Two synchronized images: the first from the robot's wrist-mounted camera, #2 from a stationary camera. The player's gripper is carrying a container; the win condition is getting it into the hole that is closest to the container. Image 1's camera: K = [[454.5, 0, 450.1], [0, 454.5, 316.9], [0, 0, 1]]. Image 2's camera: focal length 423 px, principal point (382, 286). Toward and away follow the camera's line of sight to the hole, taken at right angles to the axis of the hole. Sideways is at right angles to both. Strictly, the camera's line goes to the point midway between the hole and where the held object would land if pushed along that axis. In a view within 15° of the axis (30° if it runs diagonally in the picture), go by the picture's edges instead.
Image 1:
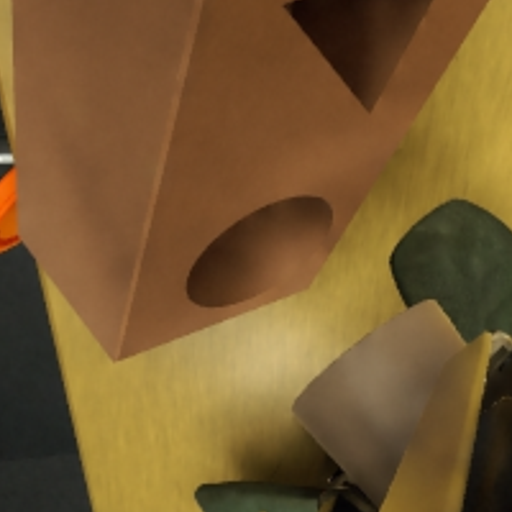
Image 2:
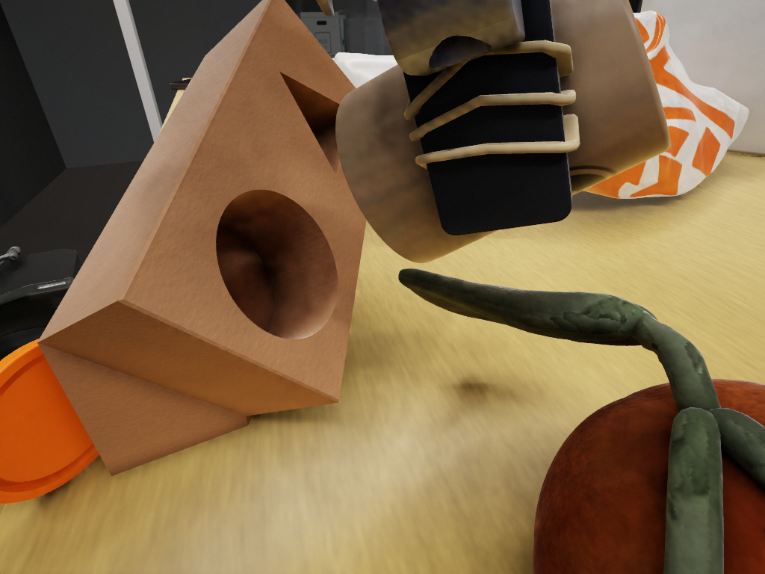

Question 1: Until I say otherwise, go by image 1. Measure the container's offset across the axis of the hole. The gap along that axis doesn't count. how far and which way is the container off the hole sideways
3.8 mm right
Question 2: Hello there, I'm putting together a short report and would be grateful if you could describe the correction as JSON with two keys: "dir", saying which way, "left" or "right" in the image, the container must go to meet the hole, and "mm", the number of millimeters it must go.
{"dir": "left", "mm": 3.8}
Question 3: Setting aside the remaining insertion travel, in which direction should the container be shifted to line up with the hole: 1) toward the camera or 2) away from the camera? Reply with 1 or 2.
2
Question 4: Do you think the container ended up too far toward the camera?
Yes
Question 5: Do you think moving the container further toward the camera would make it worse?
Yes
